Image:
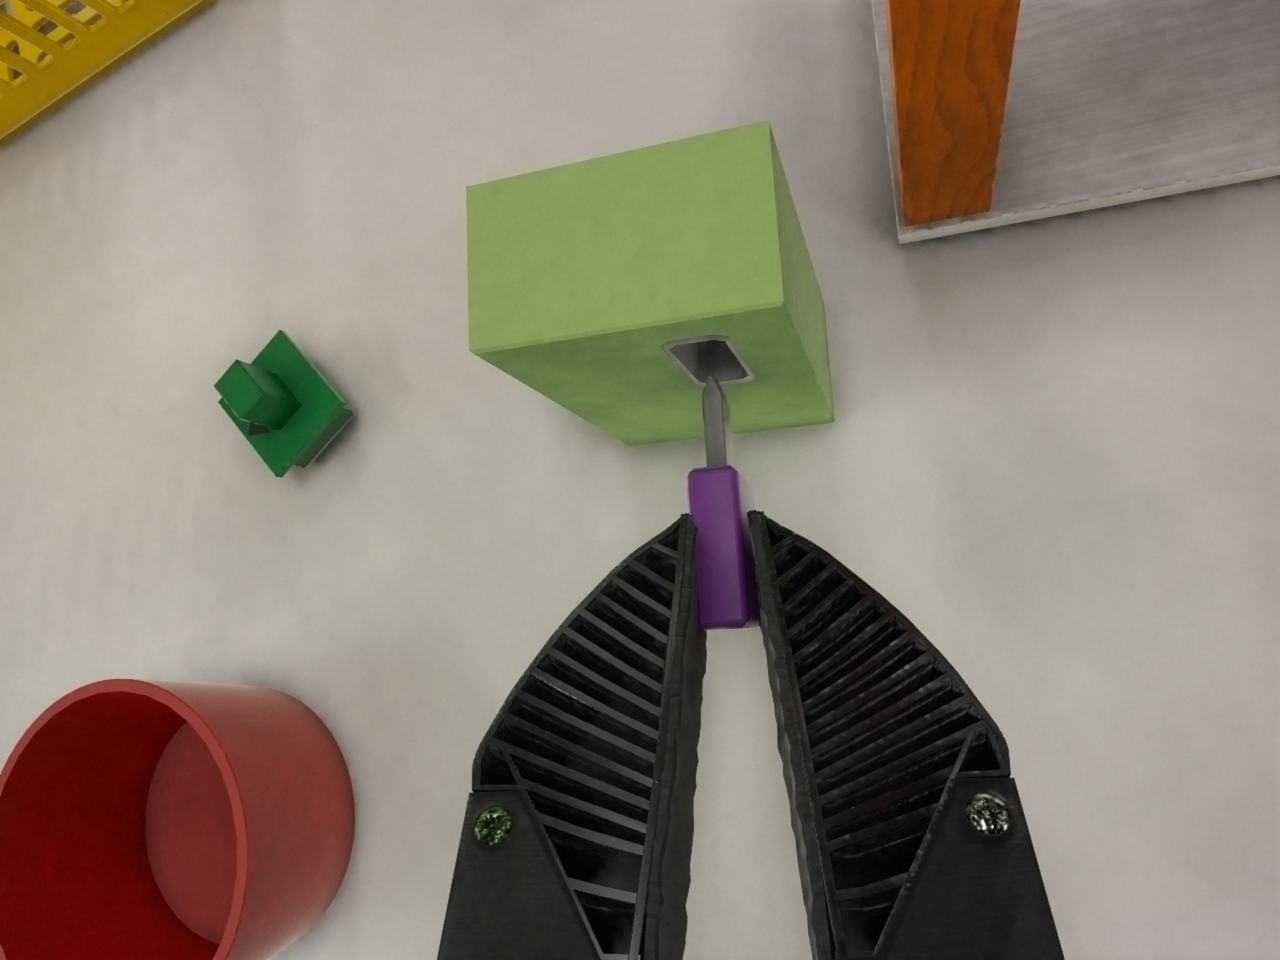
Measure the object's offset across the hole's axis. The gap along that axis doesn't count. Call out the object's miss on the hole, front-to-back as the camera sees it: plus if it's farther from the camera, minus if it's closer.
+5.6 mm
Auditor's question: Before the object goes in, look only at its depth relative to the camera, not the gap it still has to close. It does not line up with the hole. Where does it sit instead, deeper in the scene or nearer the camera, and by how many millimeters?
Deeper in the scene, 5.6 mm
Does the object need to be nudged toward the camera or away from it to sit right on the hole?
Toward it
